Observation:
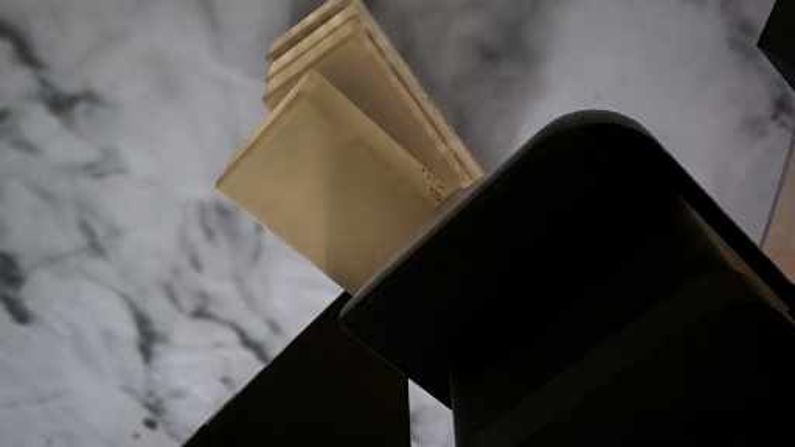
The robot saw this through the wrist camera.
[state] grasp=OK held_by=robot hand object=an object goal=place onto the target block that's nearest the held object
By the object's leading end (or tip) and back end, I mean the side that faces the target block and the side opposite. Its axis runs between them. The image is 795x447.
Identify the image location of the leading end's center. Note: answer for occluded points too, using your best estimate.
(417, 238)
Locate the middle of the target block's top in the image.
(411, 202)
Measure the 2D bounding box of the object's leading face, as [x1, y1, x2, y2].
[229, 65, 586, 375]
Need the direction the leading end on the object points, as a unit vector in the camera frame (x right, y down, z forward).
[0.02, -0.46, 0.89]
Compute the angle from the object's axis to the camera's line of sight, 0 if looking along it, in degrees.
29
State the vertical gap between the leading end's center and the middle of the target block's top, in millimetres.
13.0
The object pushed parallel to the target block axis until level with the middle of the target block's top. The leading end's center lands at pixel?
(412, 209)
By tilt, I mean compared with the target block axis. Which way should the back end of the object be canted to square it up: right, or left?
It should be canted right.
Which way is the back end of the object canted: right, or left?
It's canted left.
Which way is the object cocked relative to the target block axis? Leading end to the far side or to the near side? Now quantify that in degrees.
0°
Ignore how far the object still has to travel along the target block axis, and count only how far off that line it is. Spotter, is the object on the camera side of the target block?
No
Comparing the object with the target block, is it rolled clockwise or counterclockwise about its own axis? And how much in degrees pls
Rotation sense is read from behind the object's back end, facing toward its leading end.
12° counterclockwise
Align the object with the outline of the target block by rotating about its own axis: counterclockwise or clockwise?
Clockwise
